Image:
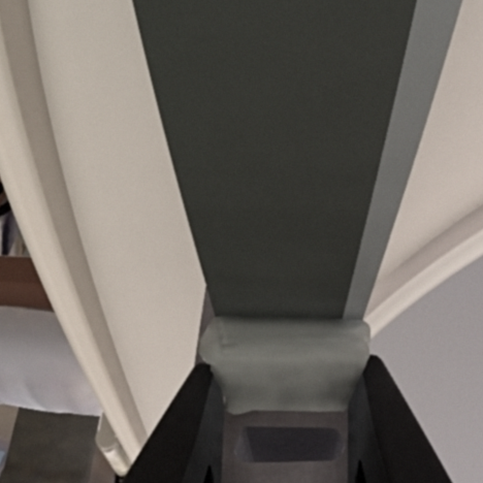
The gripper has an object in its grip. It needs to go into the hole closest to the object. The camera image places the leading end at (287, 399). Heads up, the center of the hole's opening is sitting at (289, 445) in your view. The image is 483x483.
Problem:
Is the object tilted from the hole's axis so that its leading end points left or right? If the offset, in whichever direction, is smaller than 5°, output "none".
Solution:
none
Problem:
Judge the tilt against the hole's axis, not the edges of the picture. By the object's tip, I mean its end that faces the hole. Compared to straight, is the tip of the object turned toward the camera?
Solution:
No
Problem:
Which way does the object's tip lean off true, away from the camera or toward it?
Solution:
Away
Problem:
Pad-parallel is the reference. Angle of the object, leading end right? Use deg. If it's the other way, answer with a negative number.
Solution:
0
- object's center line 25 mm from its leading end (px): (288, 345)
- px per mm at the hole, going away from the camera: 4.2
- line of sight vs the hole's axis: 21°
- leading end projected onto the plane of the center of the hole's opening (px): (289, 446)
